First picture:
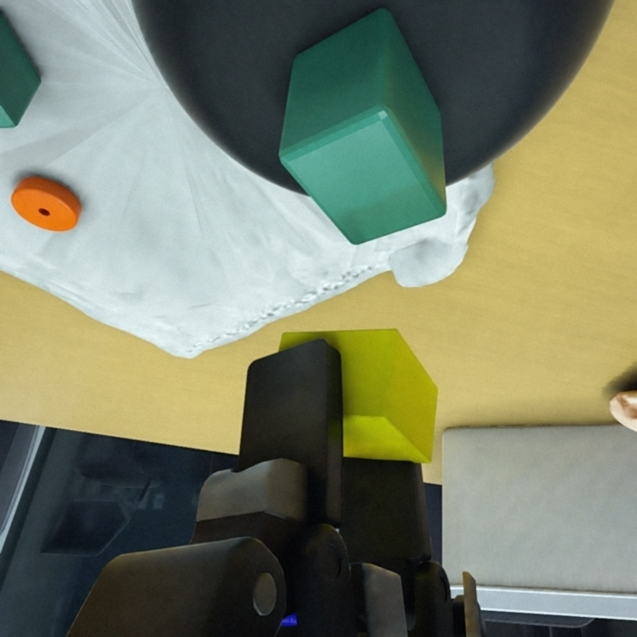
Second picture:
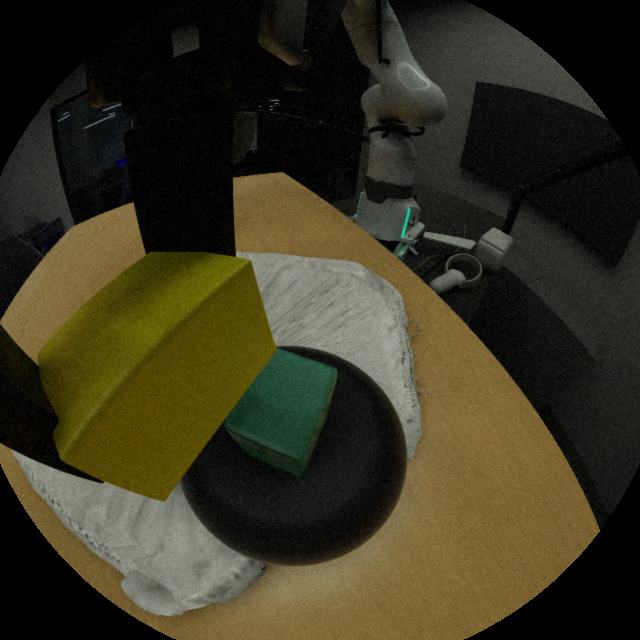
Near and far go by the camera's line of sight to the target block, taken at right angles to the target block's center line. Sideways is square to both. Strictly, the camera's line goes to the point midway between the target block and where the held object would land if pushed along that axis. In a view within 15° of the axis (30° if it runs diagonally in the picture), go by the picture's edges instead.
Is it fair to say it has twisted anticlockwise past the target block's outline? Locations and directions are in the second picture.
No

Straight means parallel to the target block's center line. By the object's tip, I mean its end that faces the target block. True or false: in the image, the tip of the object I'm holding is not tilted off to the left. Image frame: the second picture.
True

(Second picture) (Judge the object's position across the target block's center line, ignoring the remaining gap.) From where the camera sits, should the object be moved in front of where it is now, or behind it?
behind

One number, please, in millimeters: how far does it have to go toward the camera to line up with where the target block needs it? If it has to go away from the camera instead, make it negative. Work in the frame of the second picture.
-5.1 mm

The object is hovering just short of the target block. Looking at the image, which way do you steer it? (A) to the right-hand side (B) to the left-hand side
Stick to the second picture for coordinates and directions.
A

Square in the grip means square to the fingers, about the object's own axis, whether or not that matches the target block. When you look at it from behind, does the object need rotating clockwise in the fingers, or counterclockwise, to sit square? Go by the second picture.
counterclockwise

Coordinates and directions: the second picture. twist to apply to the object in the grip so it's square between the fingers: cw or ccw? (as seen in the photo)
ccw

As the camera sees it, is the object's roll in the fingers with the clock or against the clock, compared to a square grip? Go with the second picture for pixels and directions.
with the clock

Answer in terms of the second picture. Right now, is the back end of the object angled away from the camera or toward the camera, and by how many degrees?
Away from the camera, 6 degrees

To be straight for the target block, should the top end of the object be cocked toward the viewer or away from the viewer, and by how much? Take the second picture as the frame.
Toward the viewer, 6°
